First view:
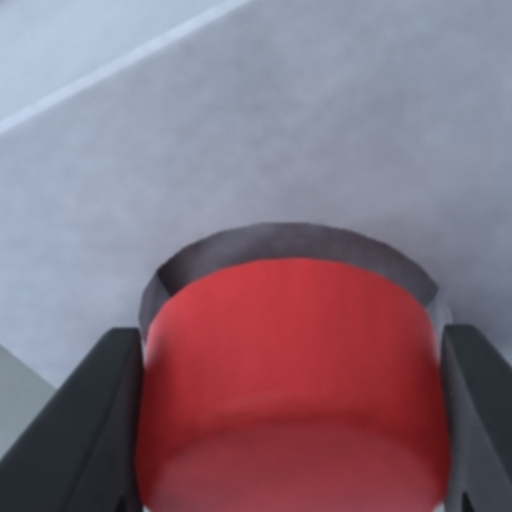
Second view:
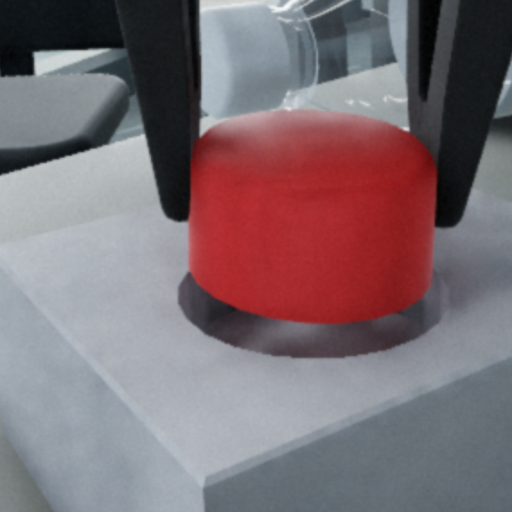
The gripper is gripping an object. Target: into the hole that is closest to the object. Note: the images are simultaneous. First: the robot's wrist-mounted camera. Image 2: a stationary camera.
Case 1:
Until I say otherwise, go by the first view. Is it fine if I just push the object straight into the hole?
No. Swing the object's back end 3.5° to the left, pivoting on its leading end. Then slide it straight in.
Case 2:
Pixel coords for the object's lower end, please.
[291, 352]
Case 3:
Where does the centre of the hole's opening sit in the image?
[294, 330]
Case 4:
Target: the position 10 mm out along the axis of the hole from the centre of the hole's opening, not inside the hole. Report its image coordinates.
[290, 413]
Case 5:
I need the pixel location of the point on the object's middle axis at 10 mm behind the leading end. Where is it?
[292, 441]
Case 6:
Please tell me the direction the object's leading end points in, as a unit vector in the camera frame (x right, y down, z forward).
[-0.01, -0.61, 0.79]
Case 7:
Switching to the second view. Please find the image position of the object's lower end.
[308, 261]
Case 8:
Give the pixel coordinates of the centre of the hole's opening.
[310, 288]
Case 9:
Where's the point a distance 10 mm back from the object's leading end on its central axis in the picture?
[309, 186]
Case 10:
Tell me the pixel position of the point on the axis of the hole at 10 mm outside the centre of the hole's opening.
[307, 212]
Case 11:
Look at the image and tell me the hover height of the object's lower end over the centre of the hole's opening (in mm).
3.3
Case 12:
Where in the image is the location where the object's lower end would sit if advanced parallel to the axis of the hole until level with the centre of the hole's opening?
[309, 286]
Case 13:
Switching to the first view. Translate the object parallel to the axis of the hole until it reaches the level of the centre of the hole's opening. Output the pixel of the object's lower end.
[293, 327]
